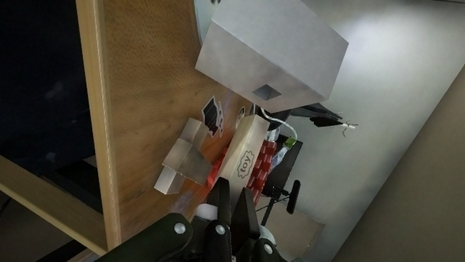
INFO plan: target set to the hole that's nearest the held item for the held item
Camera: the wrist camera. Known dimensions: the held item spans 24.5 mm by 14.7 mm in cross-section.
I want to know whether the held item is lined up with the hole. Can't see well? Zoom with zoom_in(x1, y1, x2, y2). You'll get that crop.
zoom_in(180, 70, 350, 240)
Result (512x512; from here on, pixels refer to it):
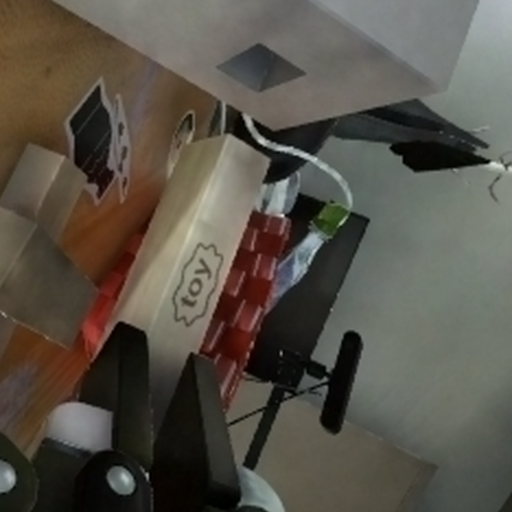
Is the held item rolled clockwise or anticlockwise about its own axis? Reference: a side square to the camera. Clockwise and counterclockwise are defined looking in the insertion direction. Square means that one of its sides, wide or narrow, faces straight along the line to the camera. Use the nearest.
clockwise
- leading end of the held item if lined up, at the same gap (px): x=226, y=143
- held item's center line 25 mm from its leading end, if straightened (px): x=189, y=233
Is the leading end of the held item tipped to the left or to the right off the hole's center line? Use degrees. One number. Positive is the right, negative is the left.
-1.4
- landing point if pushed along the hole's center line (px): x=255, y=80
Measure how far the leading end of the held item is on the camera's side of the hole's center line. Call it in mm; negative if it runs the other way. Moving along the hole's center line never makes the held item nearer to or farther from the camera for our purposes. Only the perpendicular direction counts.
-6.5
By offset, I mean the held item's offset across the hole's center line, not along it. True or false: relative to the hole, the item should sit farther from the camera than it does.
False
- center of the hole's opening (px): x=258, y=70
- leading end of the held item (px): x=225, y=150
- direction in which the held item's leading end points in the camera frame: [0.38, -0.89, 0.23]
